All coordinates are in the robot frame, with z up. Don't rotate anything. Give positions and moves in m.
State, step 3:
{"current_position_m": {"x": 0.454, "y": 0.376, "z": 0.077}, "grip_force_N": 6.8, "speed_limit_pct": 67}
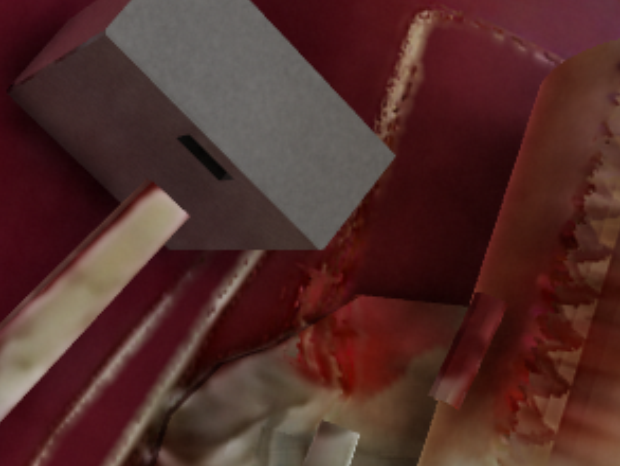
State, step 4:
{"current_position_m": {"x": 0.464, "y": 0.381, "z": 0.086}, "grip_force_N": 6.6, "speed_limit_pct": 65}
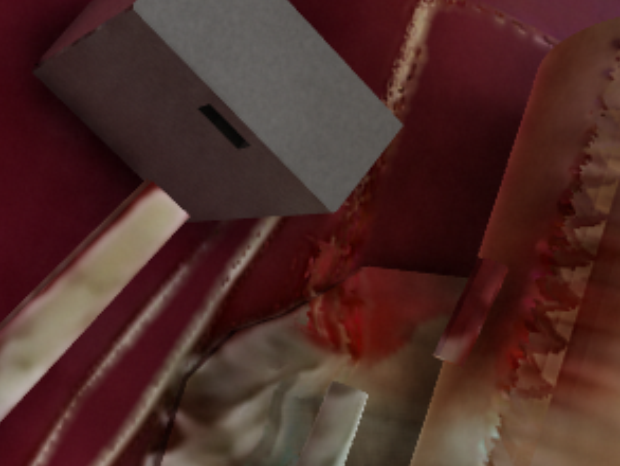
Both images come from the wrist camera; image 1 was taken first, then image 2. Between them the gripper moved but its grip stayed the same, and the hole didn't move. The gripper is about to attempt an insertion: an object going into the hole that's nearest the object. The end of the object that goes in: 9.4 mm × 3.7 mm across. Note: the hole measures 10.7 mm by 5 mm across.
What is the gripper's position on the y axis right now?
0.381 m
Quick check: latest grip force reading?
6.6 N
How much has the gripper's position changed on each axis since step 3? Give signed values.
{"x": 0.010, "y": 0.005, "z": 0.009}
